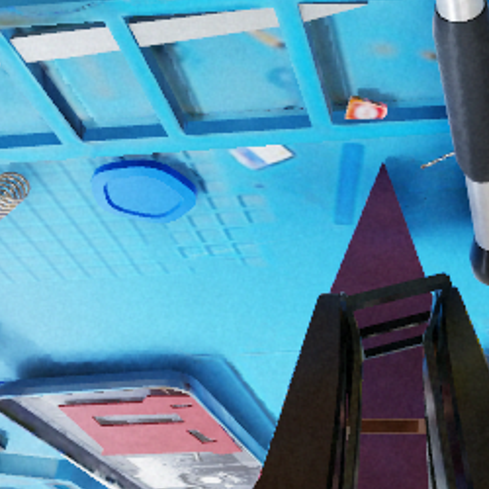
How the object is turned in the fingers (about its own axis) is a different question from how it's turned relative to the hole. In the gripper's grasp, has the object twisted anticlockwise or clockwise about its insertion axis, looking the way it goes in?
Anticlockwise
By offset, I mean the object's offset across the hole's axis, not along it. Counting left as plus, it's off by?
-3.6 mm
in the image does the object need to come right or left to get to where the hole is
left
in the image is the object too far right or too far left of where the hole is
too far right
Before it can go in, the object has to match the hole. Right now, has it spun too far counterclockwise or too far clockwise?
counterclockwise
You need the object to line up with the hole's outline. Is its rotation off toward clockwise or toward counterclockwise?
It's off toward counterclockwise.
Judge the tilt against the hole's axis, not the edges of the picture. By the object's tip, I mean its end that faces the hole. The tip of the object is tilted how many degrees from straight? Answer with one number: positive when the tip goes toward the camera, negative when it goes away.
-9°
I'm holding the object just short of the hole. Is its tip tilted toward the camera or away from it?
Away from the camera.
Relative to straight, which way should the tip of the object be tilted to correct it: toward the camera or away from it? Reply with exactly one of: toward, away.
toward
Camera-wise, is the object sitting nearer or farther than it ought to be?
farther
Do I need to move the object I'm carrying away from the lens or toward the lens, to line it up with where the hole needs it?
I need to move it toward the lens.
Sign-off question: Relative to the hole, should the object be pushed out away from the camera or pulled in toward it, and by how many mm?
In toward the camera, 2.5 mm
